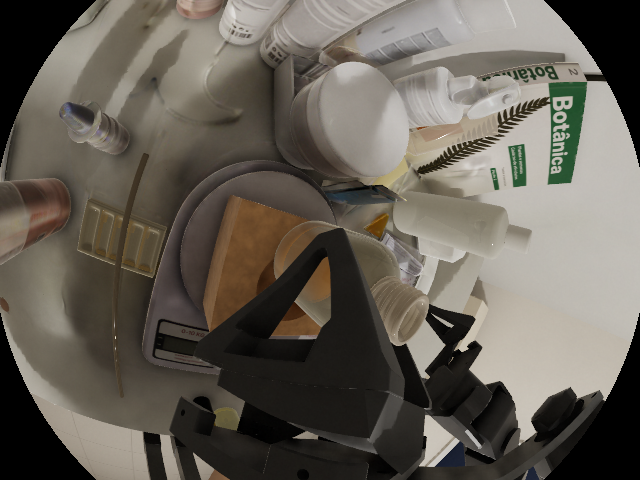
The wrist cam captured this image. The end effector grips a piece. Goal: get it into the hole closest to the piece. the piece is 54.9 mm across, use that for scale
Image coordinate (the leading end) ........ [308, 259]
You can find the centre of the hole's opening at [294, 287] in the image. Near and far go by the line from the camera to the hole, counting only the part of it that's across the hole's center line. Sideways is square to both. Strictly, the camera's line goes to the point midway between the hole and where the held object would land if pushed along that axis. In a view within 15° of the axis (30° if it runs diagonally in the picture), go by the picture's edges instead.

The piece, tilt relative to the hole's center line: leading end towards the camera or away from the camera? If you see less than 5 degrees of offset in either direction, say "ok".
ok

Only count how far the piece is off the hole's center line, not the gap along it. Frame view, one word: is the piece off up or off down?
up

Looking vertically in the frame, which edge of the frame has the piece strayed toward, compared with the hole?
The top edge

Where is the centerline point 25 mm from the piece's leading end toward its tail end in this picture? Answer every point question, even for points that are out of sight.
[330, 272]

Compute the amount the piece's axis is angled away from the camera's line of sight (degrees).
37

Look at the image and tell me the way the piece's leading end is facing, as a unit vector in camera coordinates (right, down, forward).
[-0.55, -0.25, 0.80]

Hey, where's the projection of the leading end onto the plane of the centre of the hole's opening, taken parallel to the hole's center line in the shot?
[307, 257]

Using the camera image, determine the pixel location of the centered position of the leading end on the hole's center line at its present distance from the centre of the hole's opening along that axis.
[295, 288]

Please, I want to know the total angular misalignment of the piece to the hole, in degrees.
1

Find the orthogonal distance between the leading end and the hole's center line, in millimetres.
23
